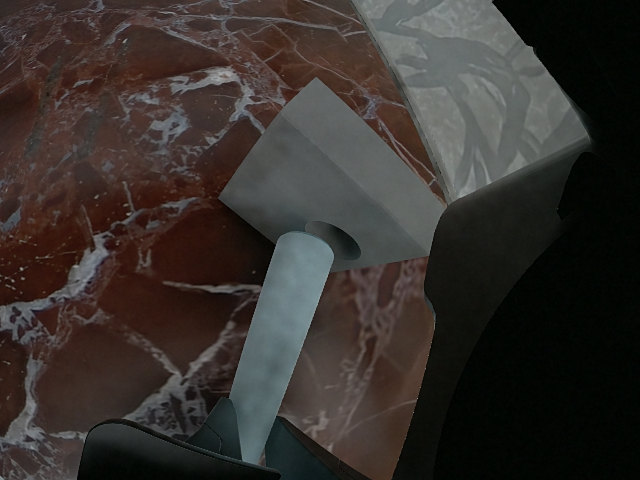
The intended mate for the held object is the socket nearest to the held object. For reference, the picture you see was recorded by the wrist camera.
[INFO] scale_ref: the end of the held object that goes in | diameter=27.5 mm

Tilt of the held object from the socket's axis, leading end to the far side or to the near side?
far side
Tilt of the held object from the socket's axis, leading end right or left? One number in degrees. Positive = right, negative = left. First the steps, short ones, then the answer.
Leading end at (307, 245)
50 mm back along its center line: (273, 344)
If it were straight, that would be at (251, 336)
The difference has a component of 23.3 px right
At about 2.4 px/mm, that's 23.3 / 2.4 = 9.7 mm
Its back end leans asin(9.7 / 50) = 11° that way, so its leading end points left
=> -11
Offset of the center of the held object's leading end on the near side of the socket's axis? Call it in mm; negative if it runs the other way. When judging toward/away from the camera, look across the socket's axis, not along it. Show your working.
Leading end at (307, 245), socket at (332, 241)
Gap along the axis ≈ 4.3 mm
Pushed straight in, it lands at (311, 238)
Its miss has a component of 7.8 px to the far side
Scale that way ≈ 0.92 px/mm
Offset = 7.8 / 0.92 = 8.5 mm
=> -8.5
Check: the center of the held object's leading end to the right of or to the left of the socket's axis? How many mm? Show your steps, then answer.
Leading end at (307, 245), socket at (332, 241)
Gap along the axis ≈ 4.3 mm
Pushed straight in, it lands at (311, 238)
Its miss has a component of 19.6 px left
Scale that way ≈ 2.13 px/mm
Offset = 19.6 / 2.13 = 9.2 mm
=> left, 9.2 mm
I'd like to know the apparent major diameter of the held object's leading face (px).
54 px
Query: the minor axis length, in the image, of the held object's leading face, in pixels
28 px
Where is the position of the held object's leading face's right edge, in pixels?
(332, 255)
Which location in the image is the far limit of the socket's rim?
(325, 252)
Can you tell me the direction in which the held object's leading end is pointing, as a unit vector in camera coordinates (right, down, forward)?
[0.26, -0.80, 0.54]
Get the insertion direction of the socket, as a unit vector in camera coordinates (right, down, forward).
[0.47, -0.77, 0.43]
